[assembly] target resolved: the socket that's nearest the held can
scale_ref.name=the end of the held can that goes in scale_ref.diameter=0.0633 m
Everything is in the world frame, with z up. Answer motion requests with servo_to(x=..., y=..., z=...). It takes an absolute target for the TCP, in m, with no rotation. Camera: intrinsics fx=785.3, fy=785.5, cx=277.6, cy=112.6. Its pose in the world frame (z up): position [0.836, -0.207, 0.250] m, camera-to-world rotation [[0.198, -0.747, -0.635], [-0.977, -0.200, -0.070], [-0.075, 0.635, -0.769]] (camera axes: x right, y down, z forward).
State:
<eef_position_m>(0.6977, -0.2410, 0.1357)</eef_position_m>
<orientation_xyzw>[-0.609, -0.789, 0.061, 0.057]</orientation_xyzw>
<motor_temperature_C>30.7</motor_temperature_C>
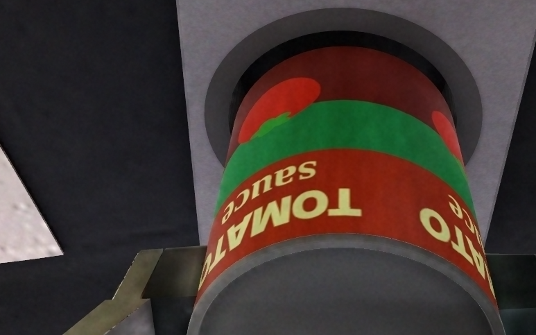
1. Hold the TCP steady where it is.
servo_to(x=0.6977, y=-0.2410, z=0.1357)
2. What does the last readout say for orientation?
[-0.609, -0.789, 0.061, 0.057]
